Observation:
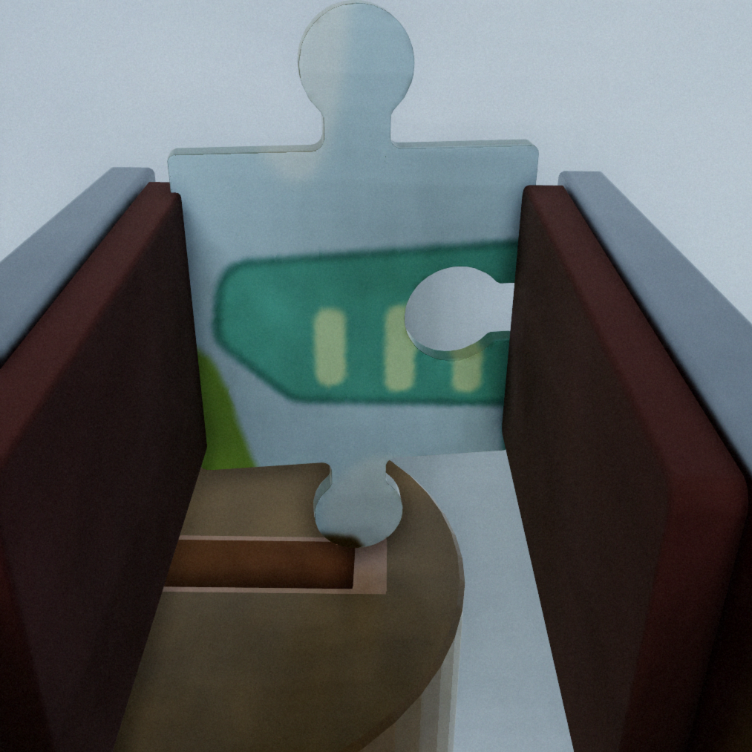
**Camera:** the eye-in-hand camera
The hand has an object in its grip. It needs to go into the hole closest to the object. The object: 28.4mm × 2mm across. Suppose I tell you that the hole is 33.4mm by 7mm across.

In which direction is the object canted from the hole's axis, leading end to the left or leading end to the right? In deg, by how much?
0°
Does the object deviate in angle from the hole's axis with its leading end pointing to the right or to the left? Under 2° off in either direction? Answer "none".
none
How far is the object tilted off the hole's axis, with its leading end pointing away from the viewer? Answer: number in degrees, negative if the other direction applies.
0
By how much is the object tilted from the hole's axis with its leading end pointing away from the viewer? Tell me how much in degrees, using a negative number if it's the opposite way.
0
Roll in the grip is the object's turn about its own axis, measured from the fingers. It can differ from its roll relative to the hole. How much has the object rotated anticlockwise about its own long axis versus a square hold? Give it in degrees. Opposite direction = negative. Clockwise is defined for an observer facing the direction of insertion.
7
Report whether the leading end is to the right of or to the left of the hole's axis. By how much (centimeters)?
right, 1.69 cm
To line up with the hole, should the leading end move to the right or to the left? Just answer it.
left
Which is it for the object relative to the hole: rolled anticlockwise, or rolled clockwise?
anticlockwise
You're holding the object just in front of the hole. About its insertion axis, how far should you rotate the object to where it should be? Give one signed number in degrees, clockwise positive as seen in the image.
+8°
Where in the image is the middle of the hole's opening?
x=185, y=562
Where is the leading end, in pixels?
x=357, y=541
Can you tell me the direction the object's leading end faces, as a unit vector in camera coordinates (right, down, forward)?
[-0.01, 0.87, 0.49]
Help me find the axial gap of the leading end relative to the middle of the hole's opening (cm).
0.24 cm
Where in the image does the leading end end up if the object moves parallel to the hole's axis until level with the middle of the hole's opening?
x=358, y=560
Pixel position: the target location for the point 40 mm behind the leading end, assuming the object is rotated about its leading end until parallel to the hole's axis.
x=353, y=130
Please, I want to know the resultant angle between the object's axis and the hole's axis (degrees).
0°
